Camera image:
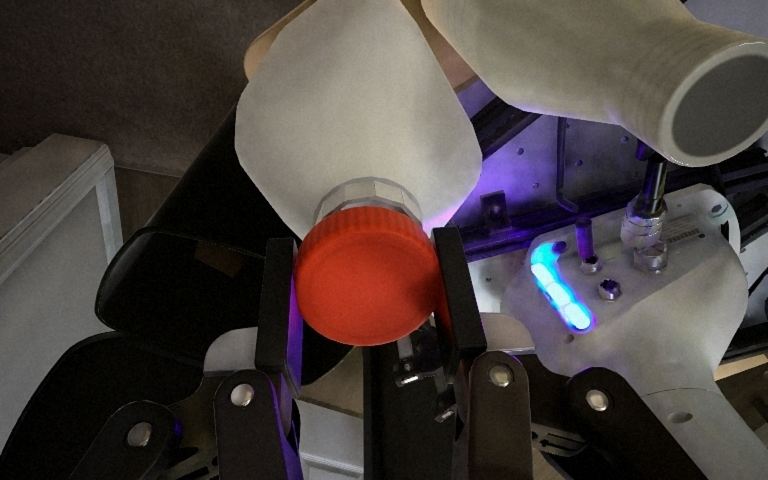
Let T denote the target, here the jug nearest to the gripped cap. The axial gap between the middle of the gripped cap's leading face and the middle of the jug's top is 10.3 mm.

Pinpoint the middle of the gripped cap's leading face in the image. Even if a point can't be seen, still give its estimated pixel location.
(366, 265)

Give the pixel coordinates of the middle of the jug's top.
(370, 244)

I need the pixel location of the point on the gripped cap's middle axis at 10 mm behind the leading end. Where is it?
(367, 286)

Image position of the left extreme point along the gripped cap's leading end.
(296, 270)

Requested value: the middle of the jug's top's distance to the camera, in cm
13.2 cm

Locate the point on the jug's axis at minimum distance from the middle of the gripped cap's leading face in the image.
(371, 265)

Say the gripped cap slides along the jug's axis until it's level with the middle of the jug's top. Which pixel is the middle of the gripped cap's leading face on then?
(365, 244)

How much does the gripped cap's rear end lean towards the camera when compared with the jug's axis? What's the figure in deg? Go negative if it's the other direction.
5

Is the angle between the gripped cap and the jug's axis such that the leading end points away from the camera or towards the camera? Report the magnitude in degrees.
away, 5 degrees
